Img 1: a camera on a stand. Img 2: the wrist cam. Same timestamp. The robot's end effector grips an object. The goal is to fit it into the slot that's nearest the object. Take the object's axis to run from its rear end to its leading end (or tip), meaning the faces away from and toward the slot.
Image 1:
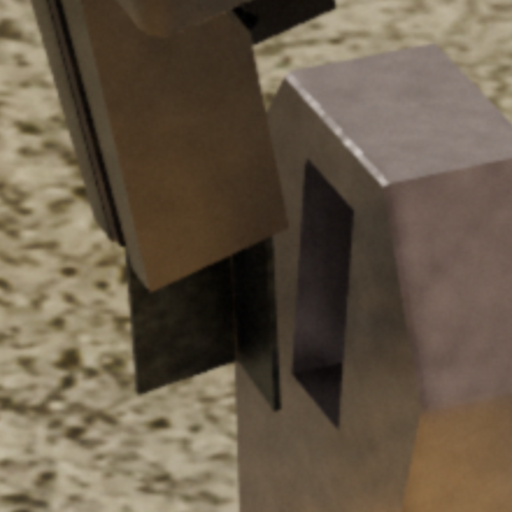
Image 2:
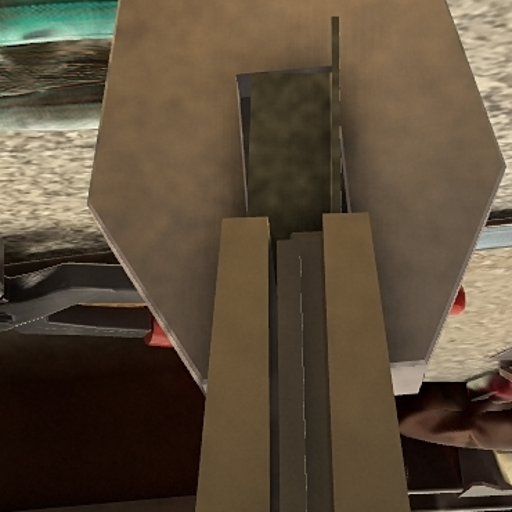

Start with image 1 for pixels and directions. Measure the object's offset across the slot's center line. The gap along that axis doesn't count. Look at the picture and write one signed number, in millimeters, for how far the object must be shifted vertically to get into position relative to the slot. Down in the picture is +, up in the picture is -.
+2 mm
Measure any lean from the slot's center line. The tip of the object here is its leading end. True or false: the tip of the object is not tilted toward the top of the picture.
False
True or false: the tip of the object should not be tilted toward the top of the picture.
True
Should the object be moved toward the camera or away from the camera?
away from the camera
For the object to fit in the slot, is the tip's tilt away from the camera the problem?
No
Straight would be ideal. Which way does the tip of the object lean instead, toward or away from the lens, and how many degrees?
Toward the lens, 5°
